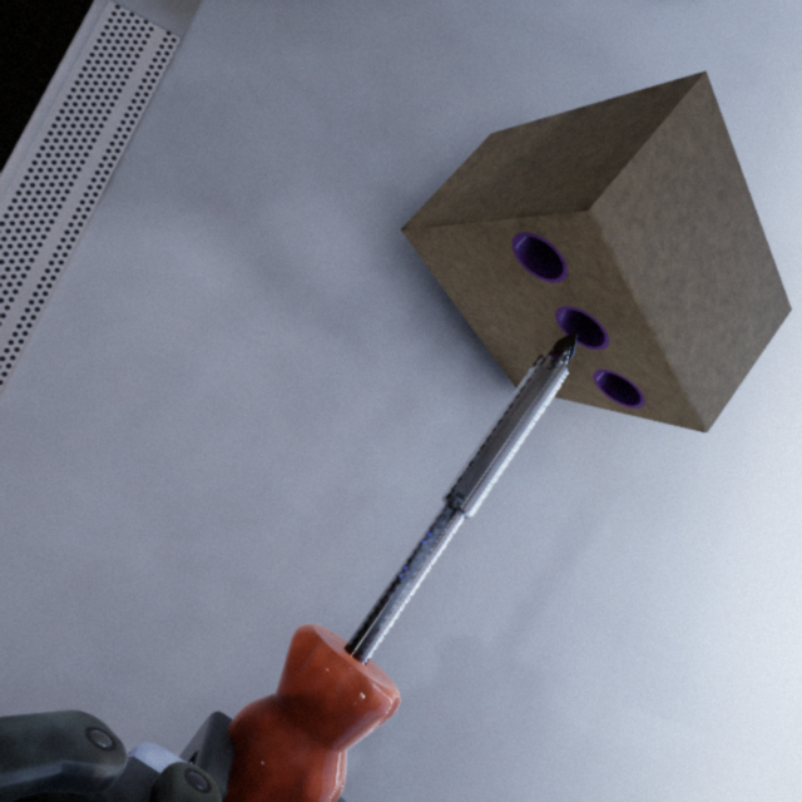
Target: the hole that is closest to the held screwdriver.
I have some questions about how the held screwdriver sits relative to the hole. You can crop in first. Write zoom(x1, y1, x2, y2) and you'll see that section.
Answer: zoom(460, 260, 650, 450)
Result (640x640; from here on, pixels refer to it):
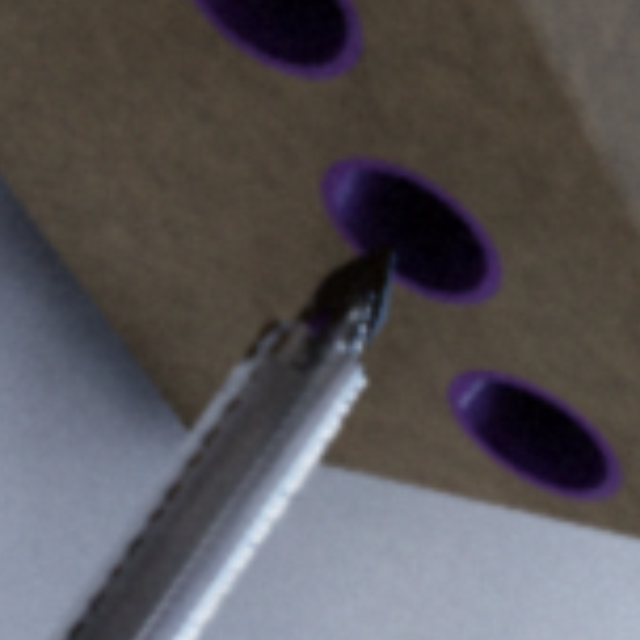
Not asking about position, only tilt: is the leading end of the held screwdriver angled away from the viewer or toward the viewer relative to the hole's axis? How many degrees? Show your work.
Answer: If it were straight, the held screwdriver would be seen about 62° from end-on
It's seen about 64° from end-on
Its rear end leans 64 - 62 = 2° away from the viewer, so its leading end points toward the viewer
Answer: 2 degrees toward
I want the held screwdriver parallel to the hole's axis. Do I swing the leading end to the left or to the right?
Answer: right
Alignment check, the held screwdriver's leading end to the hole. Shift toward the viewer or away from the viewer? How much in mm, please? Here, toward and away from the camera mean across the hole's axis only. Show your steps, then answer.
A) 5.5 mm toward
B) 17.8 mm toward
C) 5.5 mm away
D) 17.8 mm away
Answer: Leading end at [389, 248], hole at [409, 232]
Gap along the axis ≈ 5.3 mm
Pushed straight in, it lands at [425, 202]
Its miss has a component of 33.4 px toward the viewer
Scale that way ≈ 6.09 px/mm
Offset = 33.4 / 6.09 = 5.5 mm
Answer: C
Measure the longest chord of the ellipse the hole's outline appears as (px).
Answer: 177
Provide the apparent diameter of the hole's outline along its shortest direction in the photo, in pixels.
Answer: 88
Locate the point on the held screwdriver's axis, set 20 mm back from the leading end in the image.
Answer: [258, 439]
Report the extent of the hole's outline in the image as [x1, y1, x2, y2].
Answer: [334, 169, 487, 293]
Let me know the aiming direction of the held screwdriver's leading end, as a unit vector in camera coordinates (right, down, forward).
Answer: [0.58, -0.79, 0.21]
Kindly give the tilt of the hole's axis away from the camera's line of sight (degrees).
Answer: 61
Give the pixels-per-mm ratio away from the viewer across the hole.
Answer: 5.9
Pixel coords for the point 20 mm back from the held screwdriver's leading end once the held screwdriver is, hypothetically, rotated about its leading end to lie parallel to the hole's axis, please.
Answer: [247, 426]
